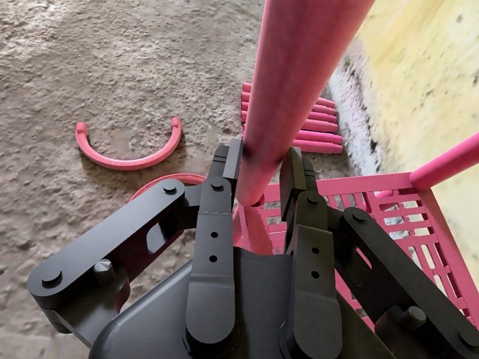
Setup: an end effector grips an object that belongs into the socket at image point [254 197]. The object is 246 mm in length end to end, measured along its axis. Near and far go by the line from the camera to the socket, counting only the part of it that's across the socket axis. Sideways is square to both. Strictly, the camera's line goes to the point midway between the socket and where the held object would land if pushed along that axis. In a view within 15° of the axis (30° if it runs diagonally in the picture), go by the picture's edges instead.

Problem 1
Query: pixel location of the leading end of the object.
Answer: x=246, y=197
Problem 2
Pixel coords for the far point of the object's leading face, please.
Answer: x=250, y=190
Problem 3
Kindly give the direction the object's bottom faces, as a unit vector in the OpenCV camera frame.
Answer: [-0.05, 0.28, 0.96]
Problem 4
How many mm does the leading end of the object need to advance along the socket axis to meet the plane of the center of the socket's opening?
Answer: Can't tell exactly at this size: roughly 0 to 17 mm. A closer look would settle it.
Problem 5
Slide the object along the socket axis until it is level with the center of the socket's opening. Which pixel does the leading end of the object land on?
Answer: x=245, y=199
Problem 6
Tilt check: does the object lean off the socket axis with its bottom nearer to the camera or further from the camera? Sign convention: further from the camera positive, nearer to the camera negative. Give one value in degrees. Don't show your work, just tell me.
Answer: 10
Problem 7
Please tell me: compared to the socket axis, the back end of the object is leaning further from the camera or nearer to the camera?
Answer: Nearer
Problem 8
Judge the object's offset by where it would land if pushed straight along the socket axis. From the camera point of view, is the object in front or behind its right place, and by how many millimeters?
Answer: In front, 6.9 mm
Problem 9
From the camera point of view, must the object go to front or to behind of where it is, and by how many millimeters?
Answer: To behind, 6.9 mm
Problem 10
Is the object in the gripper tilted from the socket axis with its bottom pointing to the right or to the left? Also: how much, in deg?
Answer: Right, 1°
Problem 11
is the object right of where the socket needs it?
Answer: no
